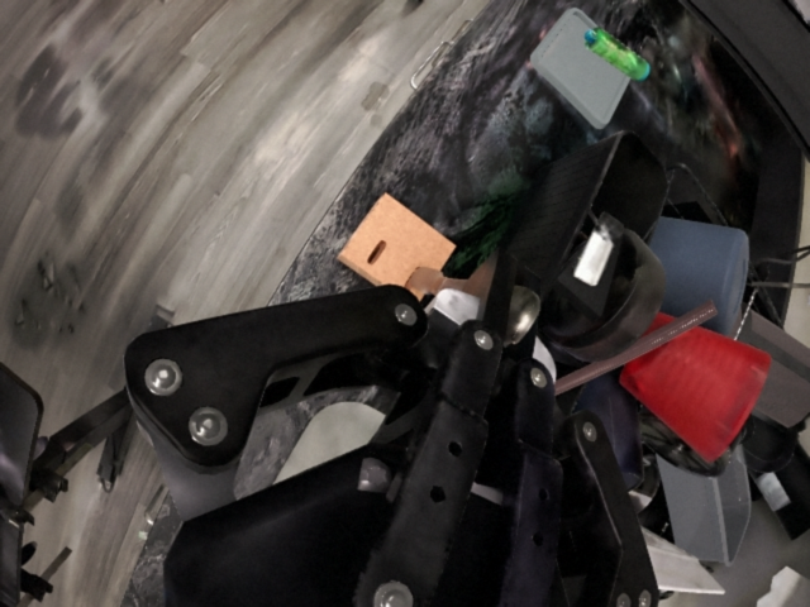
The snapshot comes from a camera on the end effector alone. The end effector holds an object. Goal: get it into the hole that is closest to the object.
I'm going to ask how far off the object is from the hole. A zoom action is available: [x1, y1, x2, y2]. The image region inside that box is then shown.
[360, 200, 490, 330]
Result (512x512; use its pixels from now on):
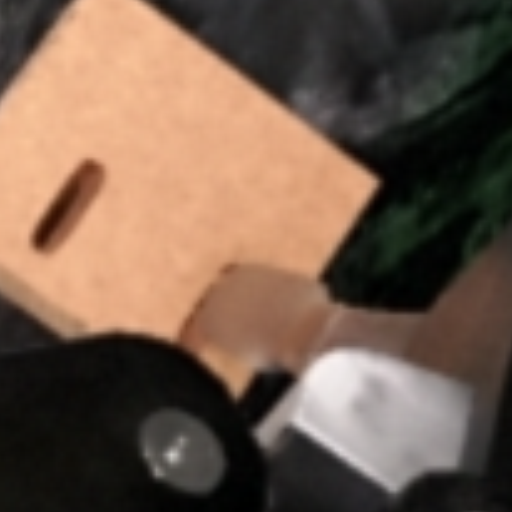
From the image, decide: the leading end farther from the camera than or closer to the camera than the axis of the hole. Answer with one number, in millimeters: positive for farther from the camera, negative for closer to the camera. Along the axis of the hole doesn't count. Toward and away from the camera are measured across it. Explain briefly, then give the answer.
Leading end at (214, 294), hole at (212, 310)
Gap along the axis ≈ 11.0 mm
Pushed straight in, it lands at (199, 295)
Its miss has a component of 11.9 px closer to the camera
Scale that way ≈ 4.66 px/mm
Offset = 11.9 / 4.66 = 2.6 mm
=> -2.6
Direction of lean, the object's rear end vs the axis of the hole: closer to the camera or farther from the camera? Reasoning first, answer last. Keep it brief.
Leading end at (214, 294)
50 mm back along its center line: (249, 313)
If it were straight, that would be at (300, 287)
The difference has a component of 50.1 px closer to the camera
At about 5.62 px/mm, that's 50.1 / 5.62 = 8.9 mm
Its rear end leans asin(8.9 / 50) = 10° that way, so its leading end points farther from the camera
=> Closer
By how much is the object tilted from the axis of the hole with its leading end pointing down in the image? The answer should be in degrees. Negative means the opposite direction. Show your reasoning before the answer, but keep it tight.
Leading end at (214, 294)
50 mm back along its center line: (249, 313)
If it were straight, that would be at (300, 287)
The difference has a component of 23.1 px down in the image
At about 5.95 px/mm, that's 23.1 / 5.95 = 3.9 mm
Its rear end leans asin(3.9 / 50) = 4° that way, so its leading end points up in the image
=> -4
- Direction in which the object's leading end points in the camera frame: [-0.09, -0.14, 0.99]
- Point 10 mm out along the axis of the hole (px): (226, 309)
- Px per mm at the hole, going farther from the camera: 4.6
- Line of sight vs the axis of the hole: 17°
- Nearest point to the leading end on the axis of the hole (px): (227, 309)
